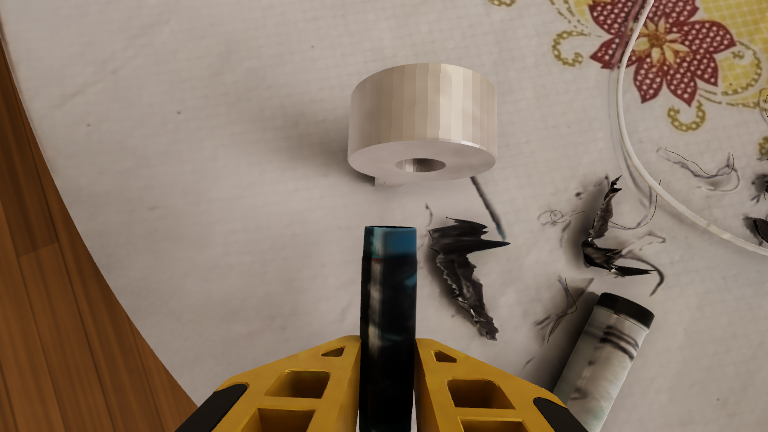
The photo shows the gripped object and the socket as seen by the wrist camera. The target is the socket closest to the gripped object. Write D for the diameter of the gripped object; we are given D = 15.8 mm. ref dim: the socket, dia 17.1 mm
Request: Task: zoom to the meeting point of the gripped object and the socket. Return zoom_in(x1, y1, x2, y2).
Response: zoom_in(120, 12, 540, 432)
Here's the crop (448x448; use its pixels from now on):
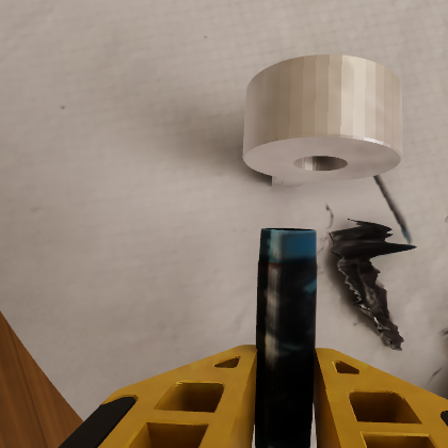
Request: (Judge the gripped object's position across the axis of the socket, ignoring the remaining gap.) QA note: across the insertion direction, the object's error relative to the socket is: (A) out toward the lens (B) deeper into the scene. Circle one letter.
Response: A
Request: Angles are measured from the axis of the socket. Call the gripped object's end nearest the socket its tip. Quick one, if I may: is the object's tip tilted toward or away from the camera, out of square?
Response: Toward
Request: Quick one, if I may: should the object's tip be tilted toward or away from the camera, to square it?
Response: Away
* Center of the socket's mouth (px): (320, 164)
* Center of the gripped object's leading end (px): (288, 229)
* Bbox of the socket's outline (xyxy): [293, 155, 347, 170]
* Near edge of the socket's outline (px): (321, 155)
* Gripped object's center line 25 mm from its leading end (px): (286, 322)
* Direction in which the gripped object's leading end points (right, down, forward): [0.03, -1.00, -0.01]
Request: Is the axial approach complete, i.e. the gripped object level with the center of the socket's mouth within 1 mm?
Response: No
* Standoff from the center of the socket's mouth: 22 mm
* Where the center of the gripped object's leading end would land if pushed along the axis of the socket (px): (291, 148)
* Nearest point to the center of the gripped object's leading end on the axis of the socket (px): (318, 234)
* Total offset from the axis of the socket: 17 mm
